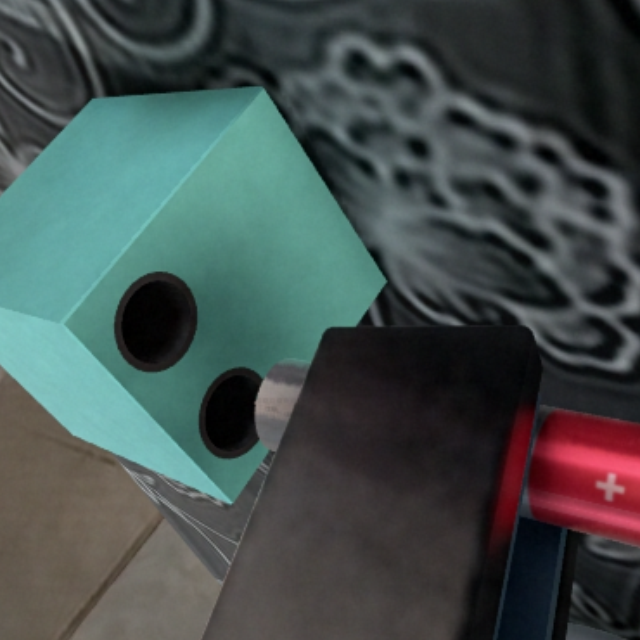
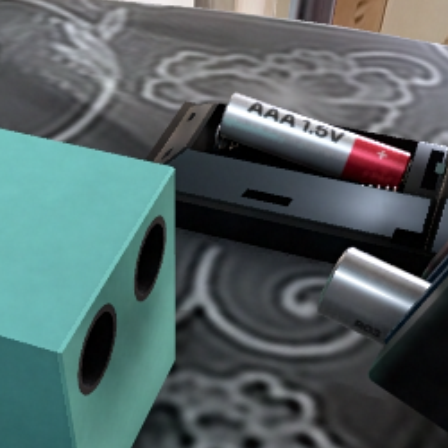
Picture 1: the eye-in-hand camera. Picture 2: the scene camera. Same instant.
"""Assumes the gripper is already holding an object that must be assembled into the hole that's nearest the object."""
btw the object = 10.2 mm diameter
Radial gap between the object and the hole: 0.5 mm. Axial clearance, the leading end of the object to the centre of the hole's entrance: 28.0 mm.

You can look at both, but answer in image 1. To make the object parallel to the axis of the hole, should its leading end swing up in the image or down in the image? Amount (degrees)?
3° up
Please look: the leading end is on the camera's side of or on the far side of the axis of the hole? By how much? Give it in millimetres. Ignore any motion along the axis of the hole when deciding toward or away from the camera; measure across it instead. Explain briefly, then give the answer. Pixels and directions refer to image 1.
Image 1: leading end at (278, 403), hole at (157, 322)
Image 2: leading end at (330, 278), hole at (150, 259)
Let g be the gap along the axis, d the offset away from image 1's camera, and s the offset downward in image 1
s ≈ 5.7 mm
In image 1 it looks 14.9 mm out along the axis: 0.59 g + 0.8 d - 0.03 s = 14.9
In image 2 it looks 25.4 mm out along the axis: 0.96 g - 0.09 d - 0.28 s = 25.4
Solving: g = 28.0 mm, d = -1.8 mm
So: 1.8 mm to the camera's side
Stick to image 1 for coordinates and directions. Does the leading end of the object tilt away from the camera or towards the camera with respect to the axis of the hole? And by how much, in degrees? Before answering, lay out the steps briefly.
Leading end at (278, 403)
30 mm back along its center line: (547, 463)
If it were straight, that would be at (515, 473)
The difference has a component of 35.0 px away from the camera
At about 6.04 px/mm, that's 35.0 / 6.04 = 5.8 mm
Its rear end leans asin(5.8 / 30) = 11° that way, so its leading end points towards the camera
So: 11° towards
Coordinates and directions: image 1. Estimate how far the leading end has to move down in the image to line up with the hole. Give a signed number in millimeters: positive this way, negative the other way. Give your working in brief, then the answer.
Leading end at (278, 403), hole at (157, 322)
Gap along the axis ≈ 28.0 mm
Pushed straight in, it lands at (134, 360)
Its miss has a component of 42.9 px down in the image
Scale that way ≈ 7.57 px/mm
Offset = 42.9 / 7.57 = 5.7 mm
So: -5.7
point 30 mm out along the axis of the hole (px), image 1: (316, 359)
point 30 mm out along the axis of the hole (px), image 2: (339, 307)
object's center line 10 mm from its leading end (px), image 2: (396, 309)
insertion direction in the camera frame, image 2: [-0.93, -0.28, 0.25]
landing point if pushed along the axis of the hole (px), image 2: (147, 233)
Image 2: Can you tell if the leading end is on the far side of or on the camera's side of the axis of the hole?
camera's side
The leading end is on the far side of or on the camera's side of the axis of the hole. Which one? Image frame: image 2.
camera's side
